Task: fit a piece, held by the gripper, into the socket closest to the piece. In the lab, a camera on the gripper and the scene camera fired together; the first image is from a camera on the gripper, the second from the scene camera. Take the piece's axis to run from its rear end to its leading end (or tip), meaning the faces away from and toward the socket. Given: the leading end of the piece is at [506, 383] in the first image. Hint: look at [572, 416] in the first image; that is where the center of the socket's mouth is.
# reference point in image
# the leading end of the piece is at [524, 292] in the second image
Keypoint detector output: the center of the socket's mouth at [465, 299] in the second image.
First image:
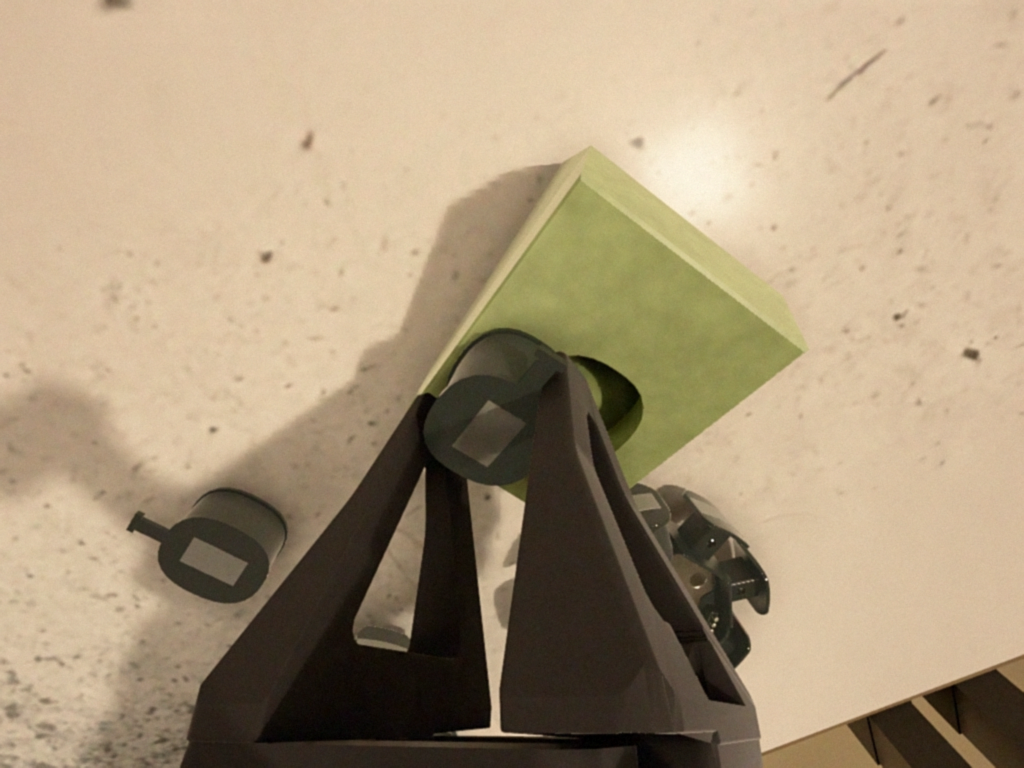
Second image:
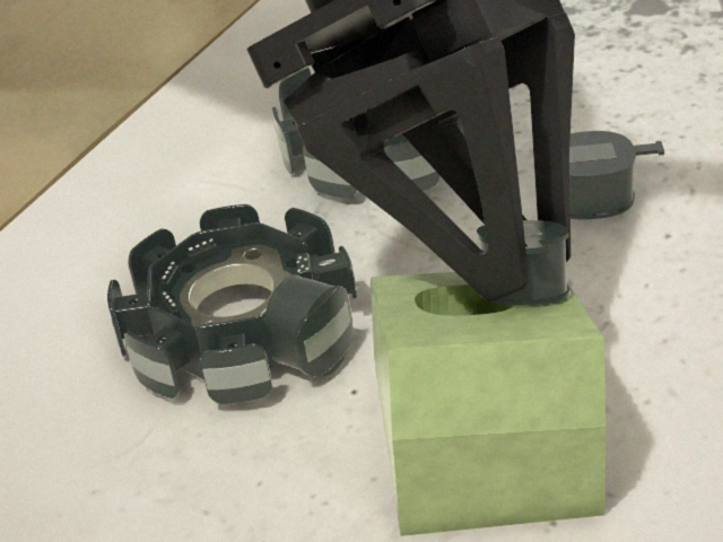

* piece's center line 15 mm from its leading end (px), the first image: [493, 420]
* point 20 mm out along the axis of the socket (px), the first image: [563, 468]
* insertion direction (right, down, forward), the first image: [0.19, -0.56, 0.80]
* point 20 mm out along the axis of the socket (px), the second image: [463, 238]
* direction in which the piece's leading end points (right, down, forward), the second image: [0.05, 0.97, 0.22]
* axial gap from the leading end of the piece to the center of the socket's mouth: 0.4 mm
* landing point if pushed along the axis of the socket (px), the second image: [524, 294]
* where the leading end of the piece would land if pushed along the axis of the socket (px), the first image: [507, 382]
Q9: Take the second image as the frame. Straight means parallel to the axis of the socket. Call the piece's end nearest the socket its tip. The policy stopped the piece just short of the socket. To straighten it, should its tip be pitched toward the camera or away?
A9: Its tip should be pitched away from the camera.
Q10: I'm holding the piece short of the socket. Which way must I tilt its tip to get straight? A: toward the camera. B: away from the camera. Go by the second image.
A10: B
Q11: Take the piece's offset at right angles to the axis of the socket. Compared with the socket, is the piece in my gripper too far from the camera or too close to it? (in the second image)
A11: It's too far from the camera.
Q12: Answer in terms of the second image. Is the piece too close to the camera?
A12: No.
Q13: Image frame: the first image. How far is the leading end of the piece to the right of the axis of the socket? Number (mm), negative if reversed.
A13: -18.6
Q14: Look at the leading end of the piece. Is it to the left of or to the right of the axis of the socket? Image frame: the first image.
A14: left
